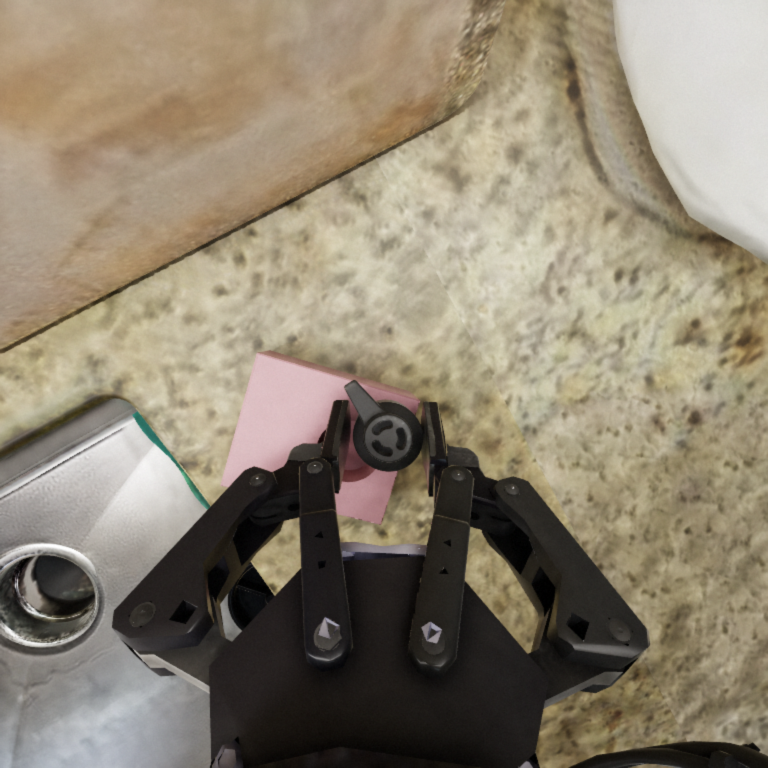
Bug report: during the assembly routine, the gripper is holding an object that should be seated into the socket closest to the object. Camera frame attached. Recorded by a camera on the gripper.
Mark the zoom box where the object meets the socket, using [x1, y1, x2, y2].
[230, 330, 460, 560]
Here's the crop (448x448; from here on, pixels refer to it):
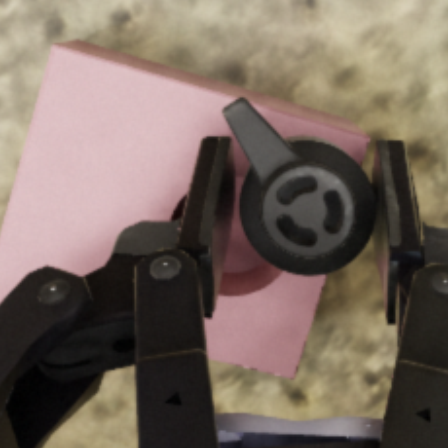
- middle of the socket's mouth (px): (232, 236)
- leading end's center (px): (304, 195)
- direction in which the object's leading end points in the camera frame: [-0.04, 0.02, 1.00]
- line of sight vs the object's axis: 6°
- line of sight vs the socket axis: 16°
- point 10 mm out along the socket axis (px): (232, 247)
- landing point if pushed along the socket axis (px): (303, 192)
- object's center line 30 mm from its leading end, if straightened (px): (319, 227)

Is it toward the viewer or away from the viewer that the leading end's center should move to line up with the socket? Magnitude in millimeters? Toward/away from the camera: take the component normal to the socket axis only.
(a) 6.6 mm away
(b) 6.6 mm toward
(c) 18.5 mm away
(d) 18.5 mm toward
a

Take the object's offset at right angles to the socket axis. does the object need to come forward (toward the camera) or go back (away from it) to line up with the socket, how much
back, 6.6 mm

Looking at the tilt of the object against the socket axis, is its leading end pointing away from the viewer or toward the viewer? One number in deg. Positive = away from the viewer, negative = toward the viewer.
8

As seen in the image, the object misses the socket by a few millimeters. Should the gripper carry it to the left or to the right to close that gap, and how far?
To the left, 20.4 mm

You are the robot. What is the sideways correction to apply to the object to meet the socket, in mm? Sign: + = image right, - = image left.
-20.4 mm
